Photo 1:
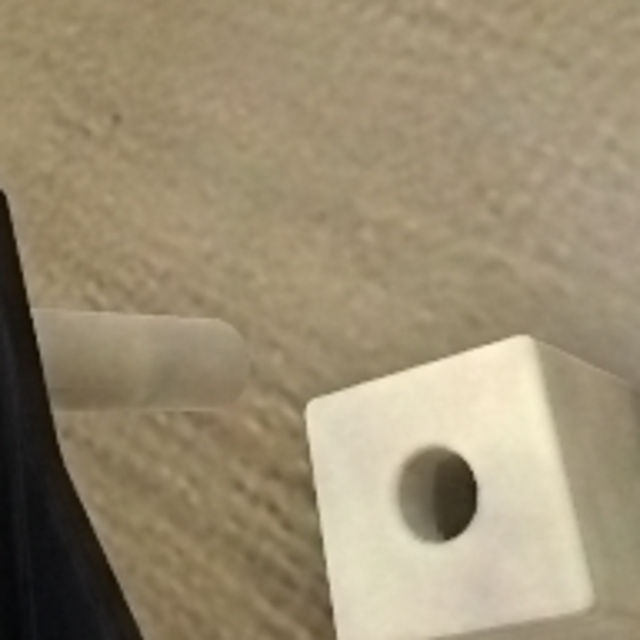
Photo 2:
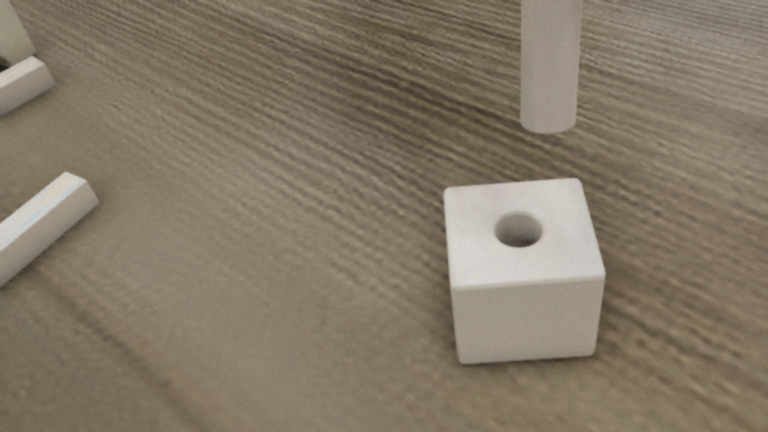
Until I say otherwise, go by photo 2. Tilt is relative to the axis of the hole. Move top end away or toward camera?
toward
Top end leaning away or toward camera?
away
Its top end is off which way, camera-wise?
Away from the camera.
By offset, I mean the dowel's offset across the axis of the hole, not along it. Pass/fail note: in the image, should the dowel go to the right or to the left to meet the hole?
To the left
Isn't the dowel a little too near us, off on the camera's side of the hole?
Yes
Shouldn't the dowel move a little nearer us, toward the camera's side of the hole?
No
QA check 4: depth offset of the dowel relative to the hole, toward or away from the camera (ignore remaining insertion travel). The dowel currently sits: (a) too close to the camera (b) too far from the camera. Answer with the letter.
a
